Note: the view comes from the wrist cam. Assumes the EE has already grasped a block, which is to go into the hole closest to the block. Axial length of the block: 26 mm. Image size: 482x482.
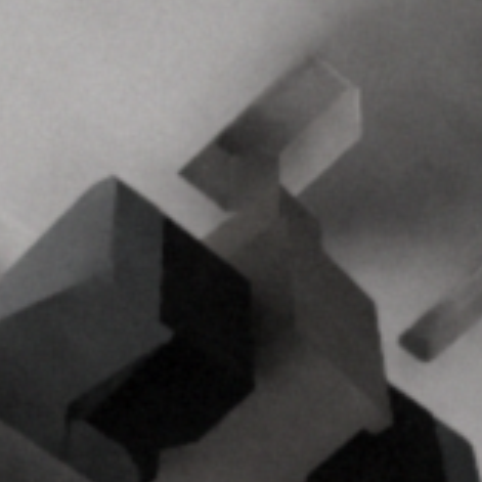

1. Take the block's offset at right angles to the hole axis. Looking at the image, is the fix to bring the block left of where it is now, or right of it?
The fix is to bring it right.
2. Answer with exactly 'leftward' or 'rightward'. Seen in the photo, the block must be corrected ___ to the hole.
rightward
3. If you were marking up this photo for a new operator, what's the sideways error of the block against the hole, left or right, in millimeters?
Left, 3.6 mm
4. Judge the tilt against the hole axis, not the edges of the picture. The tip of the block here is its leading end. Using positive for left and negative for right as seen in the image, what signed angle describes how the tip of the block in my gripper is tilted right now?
2°
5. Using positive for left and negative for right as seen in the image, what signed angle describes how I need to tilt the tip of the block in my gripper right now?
-2°
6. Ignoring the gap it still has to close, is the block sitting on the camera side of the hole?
No
